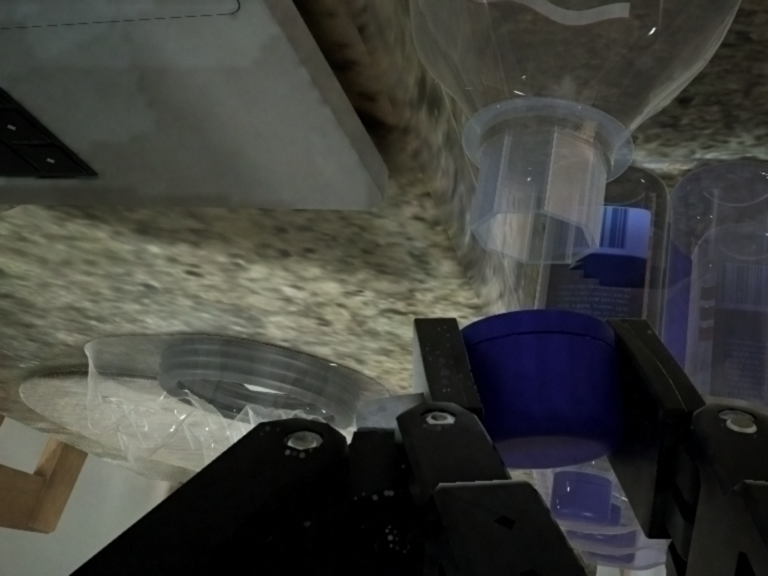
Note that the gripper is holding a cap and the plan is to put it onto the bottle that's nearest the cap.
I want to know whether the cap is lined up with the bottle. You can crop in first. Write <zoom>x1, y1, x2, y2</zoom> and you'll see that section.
<zoom>320, 90, 740, 510</zoom>
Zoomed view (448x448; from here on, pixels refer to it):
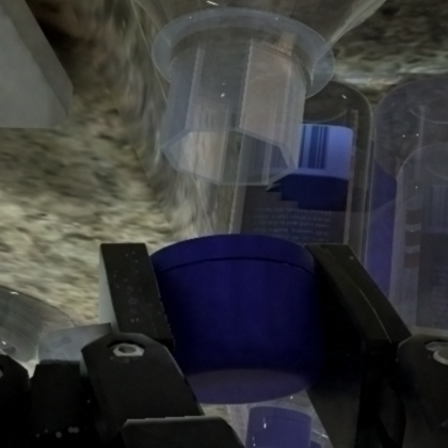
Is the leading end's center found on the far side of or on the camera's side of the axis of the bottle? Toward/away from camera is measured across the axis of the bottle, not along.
Far side
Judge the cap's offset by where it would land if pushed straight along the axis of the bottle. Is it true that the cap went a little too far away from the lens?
Yes
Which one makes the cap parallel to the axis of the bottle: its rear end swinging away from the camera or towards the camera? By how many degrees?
Away, 2°
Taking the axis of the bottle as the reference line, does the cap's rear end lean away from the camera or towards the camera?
Towards
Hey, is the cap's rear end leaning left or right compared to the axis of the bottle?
Right
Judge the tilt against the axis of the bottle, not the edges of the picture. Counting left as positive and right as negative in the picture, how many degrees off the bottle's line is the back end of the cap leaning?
-11°
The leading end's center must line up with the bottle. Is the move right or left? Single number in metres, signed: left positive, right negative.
0.0020
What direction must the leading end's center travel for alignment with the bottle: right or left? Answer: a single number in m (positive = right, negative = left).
-0.0020
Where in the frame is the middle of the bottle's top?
(228, 158)
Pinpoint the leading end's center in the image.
(225, 267)
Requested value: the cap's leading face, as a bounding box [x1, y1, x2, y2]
[138, 233, 313, 297]
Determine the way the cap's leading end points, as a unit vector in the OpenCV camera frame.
[-0.01, -0.91, 0.42]
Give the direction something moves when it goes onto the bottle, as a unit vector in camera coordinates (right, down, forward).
[0.18, -0.91, 0.36]
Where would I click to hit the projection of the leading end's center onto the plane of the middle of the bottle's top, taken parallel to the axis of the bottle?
(238, 166)
